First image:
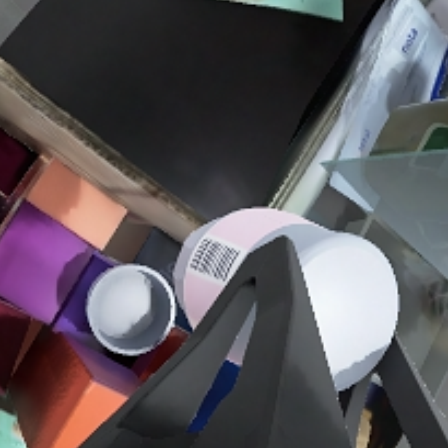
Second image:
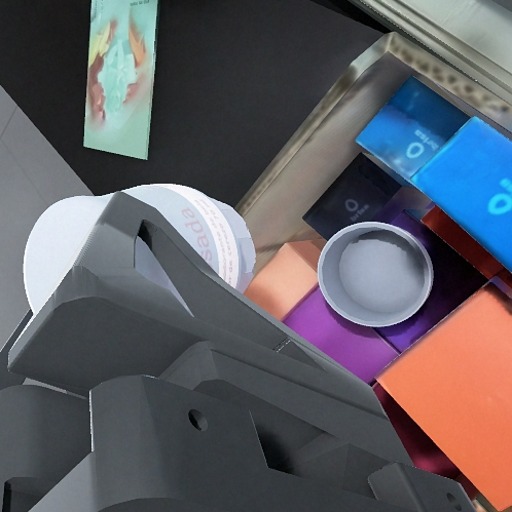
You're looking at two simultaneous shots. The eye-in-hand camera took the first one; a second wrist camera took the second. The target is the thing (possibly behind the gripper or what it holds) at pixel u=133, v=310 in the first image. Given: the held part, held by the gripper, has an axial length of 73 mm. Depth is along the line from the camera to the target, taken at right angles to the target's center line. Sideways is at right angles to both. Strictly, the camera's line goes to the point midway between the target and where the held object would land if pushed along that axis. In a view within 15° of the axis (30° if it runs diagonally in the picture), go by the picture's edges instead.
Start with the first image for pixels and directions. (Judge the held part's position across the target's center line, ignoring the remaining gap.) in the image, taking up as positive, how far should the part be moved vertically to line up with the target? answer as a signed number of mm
-35.7 mm
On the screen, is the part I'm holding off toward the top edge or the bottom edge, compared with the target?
top
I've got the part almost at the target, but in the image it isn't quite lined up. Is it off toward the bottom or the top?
top
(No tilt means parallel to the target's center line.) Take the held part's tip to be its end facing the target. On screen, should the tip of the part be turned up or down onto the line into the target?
down
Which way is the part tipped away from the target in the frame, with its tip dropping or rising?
rising
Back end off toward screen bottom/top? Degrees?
Toward screen bottom, 3°
